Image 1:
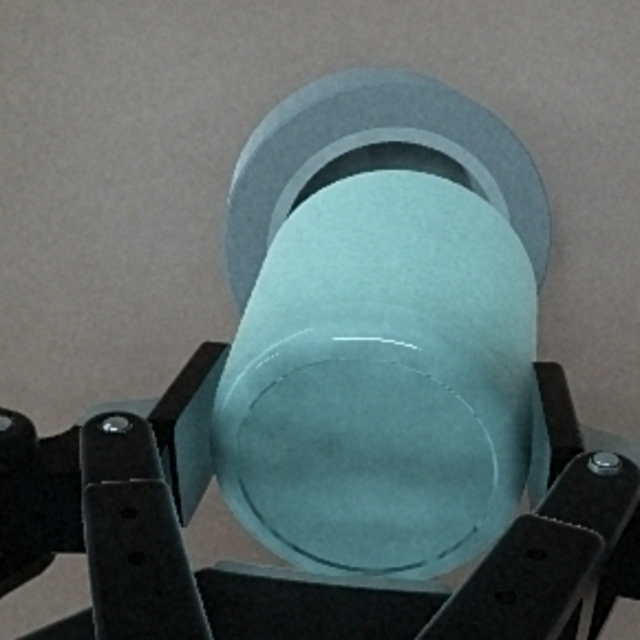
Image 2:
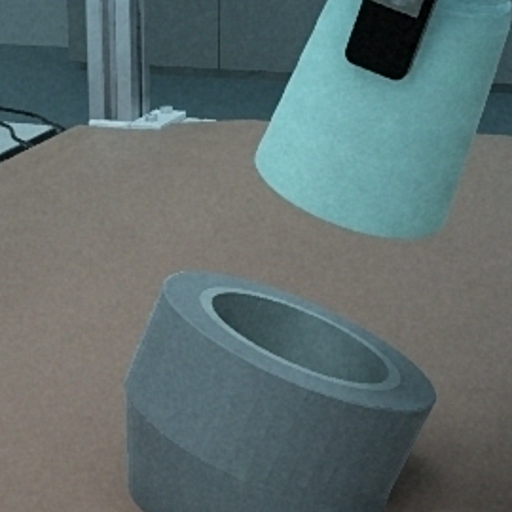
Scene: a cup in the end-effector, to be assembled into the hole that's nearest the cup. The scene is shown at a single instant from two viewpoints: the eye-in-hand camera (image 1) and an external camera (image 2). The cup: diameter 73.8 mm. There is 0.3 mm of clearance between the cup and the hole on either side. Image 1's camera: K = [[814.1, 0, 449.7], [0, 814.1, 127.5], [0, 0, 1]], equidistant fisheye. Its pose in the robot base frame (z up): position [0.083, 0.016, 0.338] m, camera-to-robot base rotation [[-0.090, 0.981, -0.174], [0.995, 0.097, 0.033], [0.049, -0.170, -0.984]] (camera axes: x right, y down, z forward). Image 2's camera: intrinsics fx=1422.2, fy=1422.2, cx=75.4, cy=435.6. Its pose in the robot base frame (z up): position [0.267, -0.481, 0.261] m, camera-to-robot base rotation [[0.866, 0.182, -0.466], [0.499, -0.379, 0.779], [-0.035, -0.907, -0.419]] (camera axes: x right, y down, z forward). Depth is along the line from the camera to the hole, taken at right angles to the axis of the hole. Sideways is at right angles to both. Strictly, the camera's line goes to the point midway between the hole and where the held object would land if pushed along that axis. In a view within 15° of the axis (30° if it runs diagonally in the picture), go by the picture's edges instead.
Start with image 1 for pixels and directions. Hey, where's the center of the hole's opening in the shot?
[391, 249]
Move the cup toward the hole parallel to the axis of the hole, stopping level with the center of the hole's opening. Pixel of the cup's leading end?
[370, 235]
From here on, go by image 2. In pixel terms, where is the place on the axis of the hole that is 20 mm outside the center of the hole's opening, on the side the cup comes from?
[321, 290]
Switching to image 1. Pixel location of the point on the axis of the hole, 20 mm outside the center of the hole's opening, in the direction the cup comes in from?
[400, 269]
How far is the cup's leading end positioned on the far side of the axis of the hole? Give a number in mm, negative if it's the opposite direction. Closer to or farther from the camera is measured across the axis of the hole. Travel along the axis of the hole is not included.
-8
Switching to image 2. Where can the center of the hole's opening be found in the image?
[300, 336]
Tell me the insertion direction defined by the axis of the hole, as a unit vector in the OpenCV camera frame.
[-0.34, 0.86, 0.39]
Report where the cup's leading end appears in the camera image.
[350, 186]
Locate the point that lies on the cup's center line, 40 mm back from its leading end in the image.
[390, 86]
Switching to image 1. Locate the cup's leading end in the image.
[397, 305]
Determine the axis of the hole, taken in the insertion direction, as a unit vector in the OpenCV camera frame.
[-0.21, -0.18, 0.96]
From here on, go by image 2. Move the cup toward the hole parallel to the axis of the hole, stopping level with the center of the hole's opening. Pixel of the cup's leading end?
[283, 334]
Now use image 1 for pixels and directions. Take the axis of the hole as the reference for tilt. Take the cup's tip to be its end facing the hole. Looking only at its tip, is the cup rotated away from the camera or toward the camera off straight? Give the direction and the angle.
Away from the camera, 5°
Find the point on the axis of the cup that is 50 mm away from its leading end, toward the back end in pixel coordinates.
[379, 394]
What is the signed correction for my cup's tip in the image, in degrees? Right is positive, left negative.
-12°
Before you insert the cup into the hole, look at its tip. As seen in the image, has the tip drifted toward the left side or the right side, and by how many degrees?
The right side, 12 degrees
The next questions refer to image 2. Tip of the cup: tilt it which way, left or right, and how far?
2° to the left
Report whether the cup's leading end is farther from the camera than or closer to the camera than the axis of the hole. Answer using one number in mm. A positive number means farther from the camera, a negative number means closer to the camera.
-7
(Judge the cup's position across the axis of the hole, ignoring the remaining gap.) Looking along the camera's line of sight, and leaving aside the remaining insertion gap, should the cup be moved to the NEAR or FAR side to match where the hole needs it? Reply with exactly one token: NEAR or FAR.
FAR
